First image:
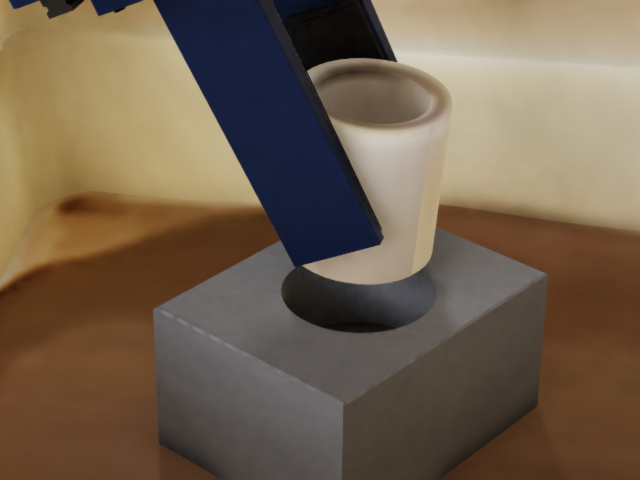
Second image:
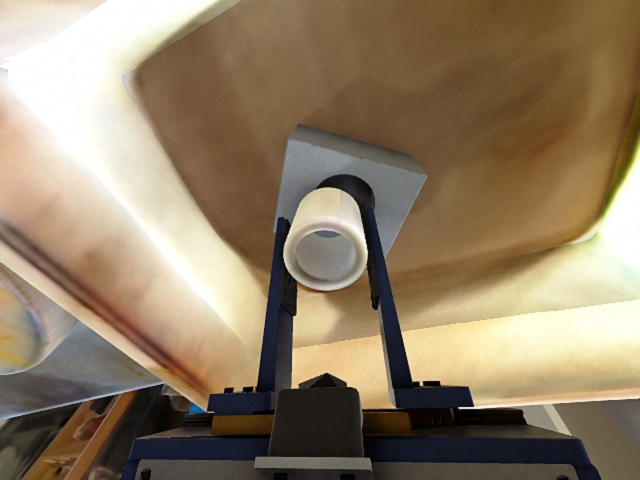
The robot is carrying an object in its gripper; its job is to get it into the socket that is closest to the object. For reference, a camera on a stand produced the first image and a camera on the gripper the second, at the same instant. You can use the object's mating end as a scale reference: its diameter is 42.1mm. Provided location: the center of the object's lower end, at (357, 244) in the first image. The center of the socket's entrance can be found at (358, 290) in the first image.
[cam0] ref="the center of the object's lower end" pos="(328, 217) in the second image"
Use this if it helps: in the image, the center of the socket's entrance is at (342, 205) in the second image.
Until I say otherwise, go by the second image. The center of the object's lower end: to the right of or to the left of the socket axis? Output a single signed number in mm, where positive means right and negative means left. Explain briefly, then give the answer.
Leading end at (328, 217), socket at (342, 205)
Gap along the axis ≈ 8.7 mm
Pushed straight in, it lands at (328, 211)
Its miss has a component of 13.9 px left
Scale that way ≈ 1.46 px/mm
Offset = 13.9 / 1.46 = 9.5 mm
Final answer: -9.5
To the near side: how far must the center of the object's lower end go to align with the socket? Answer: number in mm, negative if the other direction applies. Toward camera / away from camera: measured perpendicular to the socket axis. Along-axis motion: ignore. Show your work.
The second image: leading end at (328, 217), socket at (342, 205)
The first image: leading end at (357, 244), socket at (358, 290)
Let g be the gap along the axis, d the offset away from the second image's camera, and s the offset to the right in the second image
s ≈ -9.5 mm
In the second image it looks 8.1 mm out along the axis: 0.45 g + 0.89 d + 0.05 s = 8.1
In the first image it looks 13.1 mm out along the axis: 0.85 g + 0.23 d - 0.47 s = 13.1
Solving: g = 8.7 mm, d = 5.2 mm
Final answer: +5.2
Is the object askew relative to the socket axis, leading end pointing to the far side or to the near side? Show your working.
Leading end at (328, 217)
30 mm back along its center line: (326, 240)
If it were straight, that would be at (326, 244)
The difference has a component of 3.7 px to the near side
At about 1.45 px/mm, that's 3.7 / 1.45 = 2.6 mm
Its rear end leans asin(2.6 / 30) = 5° that way, so its leading end points to the far side
Final answer: far side
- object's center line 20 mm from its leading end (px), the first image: (364, 183)
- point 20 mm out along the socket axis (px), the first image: (360, 228)
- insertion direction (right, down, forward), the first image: [-0.01, 0.87, 0.50]
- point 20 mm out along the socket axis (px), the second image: (343, 219)
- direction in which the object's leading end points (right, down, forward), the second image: [0.06, -0.50, 0.87]
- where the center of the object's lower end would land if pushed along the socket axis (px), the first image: (357, 270)
